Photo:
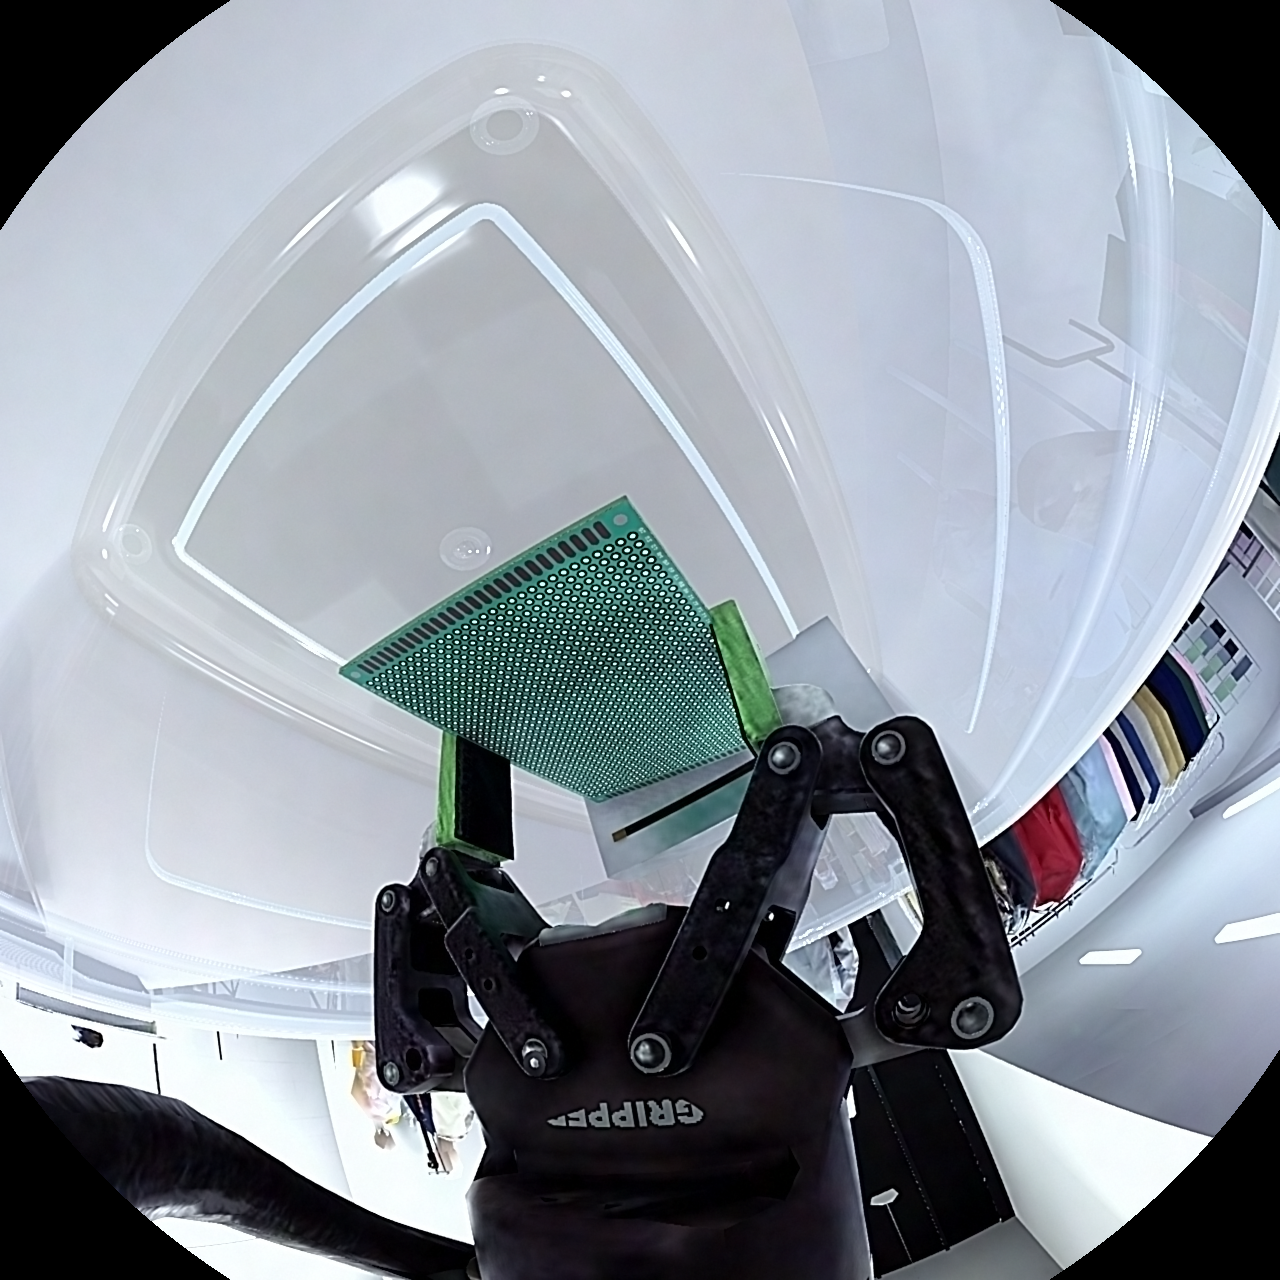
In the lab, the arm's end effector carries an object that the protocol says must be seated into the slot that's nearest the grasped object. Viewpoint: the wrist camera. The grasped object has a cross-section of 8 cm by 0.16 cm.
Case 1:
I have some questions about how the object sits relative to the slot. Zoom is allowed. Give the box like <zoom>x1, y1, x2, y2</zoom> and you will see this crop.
<zoom>350, 390, 890, 930</zoom>
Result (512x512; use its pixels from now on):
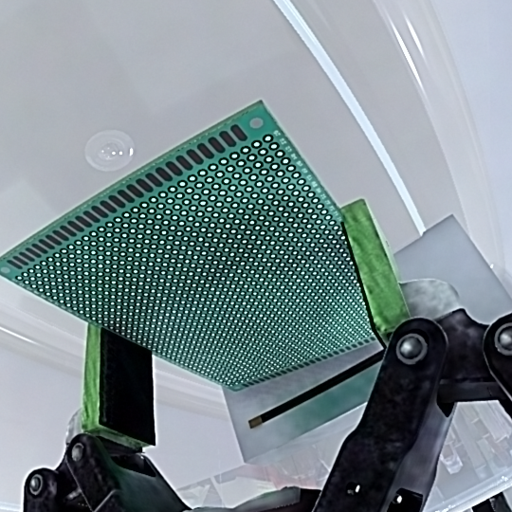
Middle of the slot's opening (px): [345, 375]
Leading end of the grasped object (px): [321, 360]
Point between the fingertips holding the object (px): [226, 258]
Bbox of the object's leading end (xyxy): [234, 321, 417, 391]
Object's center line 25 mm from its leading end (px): [293, 340]
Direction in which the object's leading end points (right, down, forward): [0.46, 0.47, 0.75]
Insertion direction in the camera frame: [0.47, 0.46, 0.75]
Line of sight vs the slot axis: 25°
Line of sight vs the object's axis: 28°
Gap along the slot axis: 10.1 mm
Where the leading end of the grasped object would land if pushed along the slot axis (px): [330, 366]
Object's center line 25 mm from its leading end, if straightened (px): [292, 341]
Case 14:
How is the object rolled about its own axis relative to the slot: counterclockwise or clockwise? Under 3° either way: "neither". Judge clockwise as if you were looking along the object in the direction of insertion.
Clockwise
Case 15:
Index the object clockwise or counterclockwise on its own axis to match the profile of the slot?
Counterclockwise
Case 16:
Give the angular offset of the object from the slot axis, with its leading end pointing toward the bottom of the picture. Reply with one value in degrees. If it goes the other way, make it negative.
0
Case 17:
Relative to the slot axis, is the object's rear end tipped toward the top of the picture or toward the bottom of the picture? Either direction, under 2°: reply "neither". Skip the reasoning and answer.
neither
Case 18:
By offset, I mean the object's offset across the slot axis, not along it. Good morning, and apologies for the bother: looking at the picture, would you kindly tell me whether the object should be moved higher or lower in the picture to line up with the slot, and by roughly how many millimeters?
Lower, by 4.9 mm
